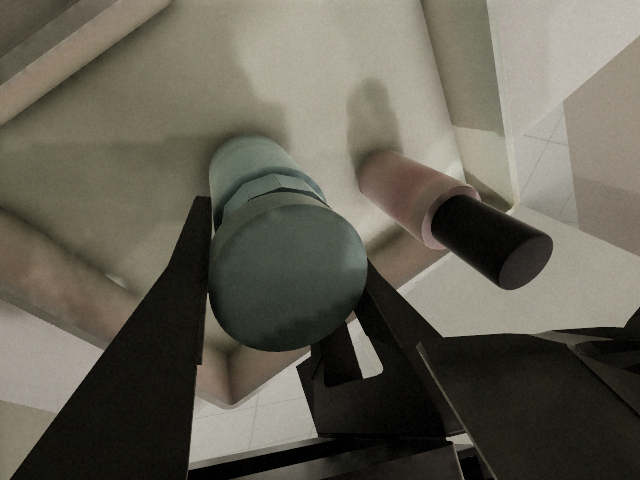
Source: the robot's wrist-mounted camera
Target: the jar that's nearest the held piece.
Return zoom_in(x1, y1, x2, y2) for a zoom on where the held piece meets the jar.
zoom_in(160, 130, 360, 330)
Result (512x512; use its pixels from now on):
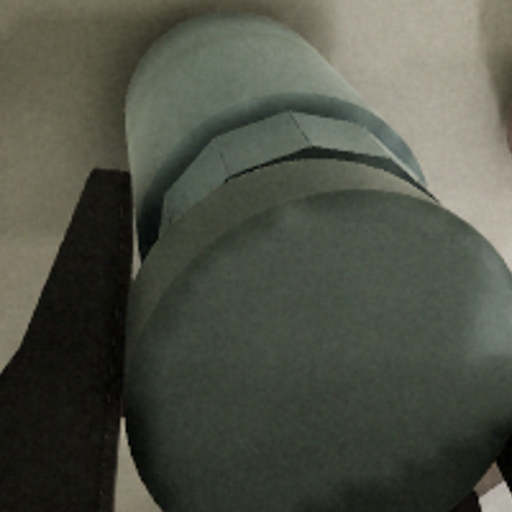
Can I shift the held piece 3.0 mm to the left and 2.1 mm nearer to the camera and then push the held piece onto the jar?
No. That move goes the wrong way. Swing the held piece's tail end 4° to the left and 7° further from the camera, pivoting on its leading end. Shift the held piece 3.0 mm to the right and 2.1 mm nearer to the camera. Then push it straight on.
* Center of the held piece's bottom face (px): (310, 333)
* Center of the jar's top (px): (318, 289)
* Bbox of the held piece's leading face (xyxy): [118, 156, 472, 486]
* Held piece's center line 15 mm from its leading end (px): (347, 395)
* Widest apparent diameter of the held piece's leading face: 365 px
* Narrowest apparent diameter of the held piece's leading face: 317 px
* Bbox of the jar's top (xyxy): [163, 148, 455, 407]
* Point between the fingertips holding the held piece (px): (274, 212)
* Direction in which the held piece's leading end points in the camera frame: [-0.36, -0.35, 0.86]
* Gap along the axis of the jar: 4.8 mm
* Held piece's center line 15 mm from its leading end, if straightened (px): (344, 413)
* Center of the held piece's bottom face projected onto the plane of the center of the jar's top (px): (301, 312)
